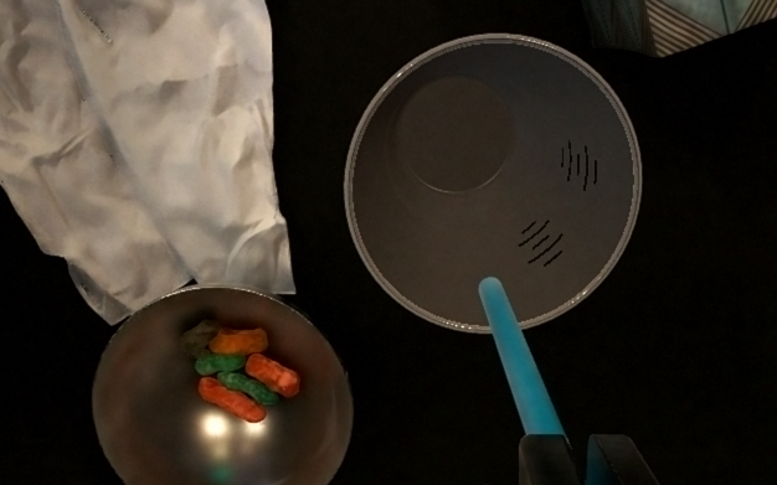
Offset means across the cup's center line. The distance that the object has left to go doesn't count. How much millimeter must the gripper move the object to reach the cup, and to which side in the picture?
4.8 mm to the right

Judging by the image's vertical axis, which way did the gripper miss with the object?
Down

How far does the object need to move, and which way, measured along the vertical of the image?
22.3 mm toward the top

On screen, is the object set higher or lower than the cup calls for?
lower
